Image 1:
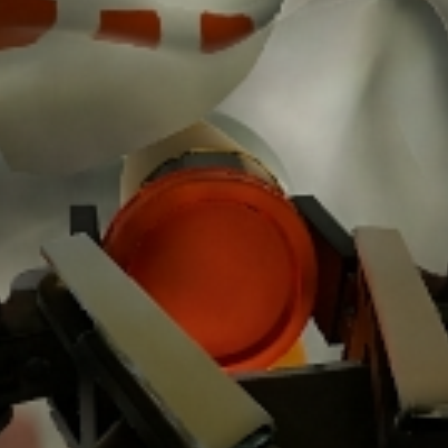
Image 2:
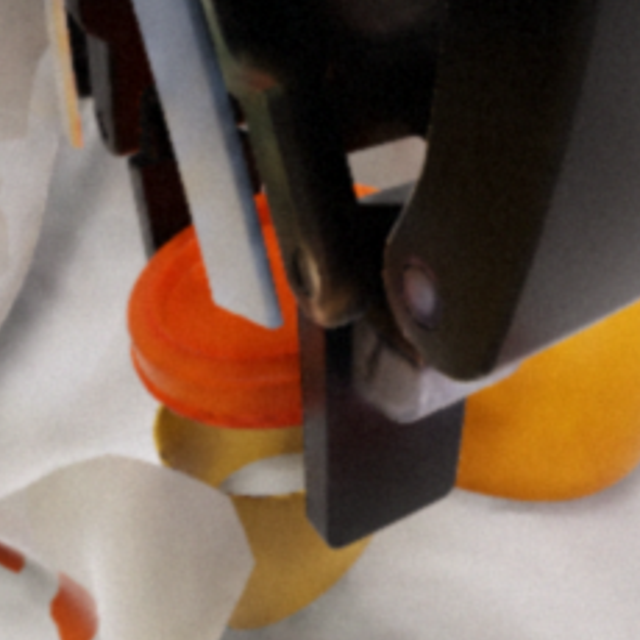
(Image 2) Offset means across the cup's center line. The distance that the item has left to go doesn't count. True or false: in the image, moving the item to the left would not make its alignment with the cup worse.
True
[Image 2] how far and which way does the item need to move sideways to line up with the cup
5 mm left
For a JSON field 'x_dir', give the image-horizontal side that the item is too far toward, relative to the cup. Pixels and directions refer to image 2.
right
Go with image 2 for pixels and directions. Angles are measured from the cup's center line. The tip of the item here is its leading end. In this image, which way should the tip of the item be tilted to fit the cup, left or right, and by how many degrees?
Left, 6.1 degrees
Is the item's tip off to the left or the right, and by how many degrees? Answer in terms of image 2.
The right, 6.1°
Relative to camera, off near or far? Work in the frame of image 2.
Near
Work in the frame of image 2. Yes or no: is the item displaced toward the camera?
Yes
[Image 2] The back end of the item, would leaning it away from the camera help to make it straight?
Yes
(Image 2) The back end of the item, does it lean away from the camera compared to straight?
No
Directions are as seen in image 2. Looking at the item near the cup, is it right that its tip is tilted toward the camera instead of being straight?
No
